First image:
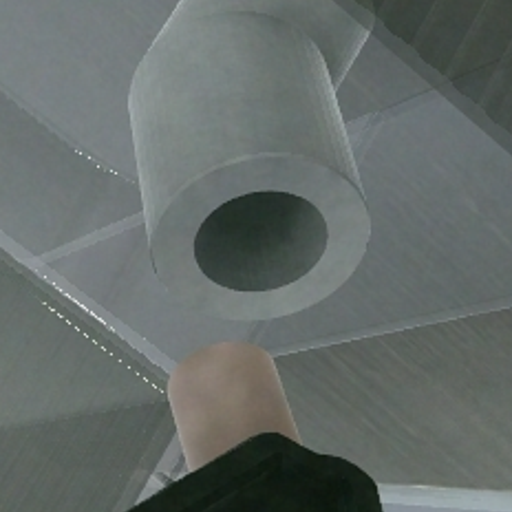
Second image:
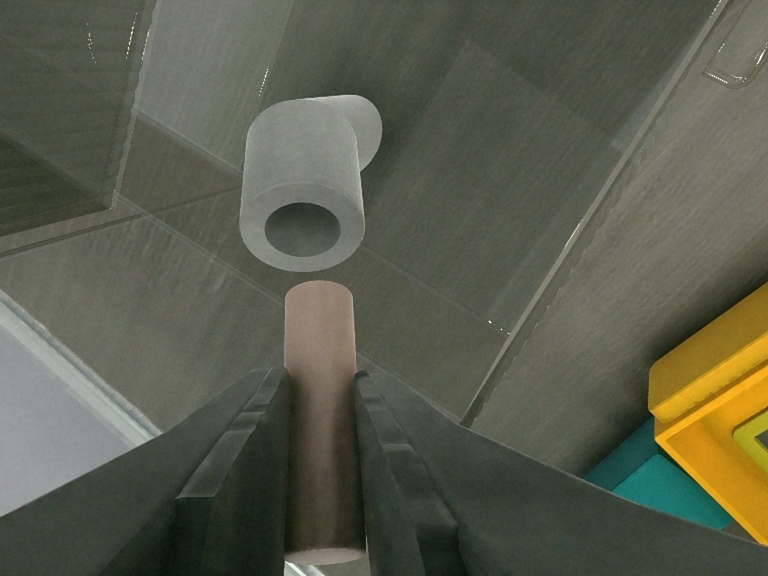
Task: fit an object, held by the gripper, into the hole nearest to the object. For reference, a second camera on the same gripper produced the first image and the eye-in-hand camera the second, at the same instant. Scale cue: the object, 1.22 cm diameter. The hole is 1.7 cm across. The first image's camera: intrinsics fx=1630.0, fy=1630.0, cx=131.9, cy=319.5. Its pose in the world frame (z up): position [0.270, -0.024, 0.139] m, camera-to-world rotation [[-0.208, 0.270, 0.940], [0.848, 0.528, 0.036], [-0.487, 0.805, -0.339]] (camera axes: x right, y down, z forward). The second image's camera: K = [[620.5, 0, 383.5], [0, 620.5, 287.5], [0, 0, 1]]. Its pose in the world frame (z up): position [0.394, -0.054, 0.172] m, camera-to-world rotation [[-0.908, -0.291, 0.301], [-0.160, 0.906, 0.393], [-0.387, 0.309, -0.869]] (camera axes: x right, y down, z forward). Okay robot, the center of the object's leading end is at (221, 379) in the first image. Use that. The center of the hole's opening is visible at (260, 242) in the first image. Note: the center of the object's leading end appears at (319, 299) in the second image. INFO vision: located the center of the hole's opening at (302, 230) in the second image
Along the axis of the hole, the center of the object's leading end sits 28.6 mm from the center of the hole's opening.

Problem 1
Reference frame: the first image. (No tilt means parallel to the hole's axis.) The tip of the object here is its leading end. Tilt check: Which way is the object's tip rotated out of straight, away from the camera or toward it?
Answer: The tip is rotated 3° toward the camera.
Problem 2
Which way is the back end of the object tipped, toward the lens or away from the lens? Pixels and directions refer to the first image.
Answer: Away from the lens
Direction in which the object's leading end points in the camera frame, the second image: [-0.07, -0.83, 0.56]
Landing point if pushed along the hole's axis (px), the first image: (191, 210)
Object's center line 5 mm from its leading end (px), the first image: (231, 413)
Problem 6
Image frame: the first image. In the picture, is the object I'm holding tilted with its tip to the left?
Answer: Yes
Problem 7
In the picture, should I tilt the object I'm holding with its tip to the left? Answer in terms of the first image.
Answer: No
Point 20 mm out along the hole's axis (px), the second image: (303, 299)
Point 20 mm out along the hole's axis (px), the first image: (285, 356)
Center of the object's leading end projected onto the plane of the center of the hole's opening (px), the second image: (316, 195)
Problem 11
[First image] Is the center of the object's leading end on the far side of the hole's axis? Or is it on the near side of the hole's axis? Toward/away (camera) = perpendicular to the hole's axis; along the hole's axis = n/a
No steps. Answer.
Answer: Near side
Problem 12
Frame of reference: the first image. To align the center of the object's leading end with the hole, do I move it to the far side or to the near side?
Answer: Far side
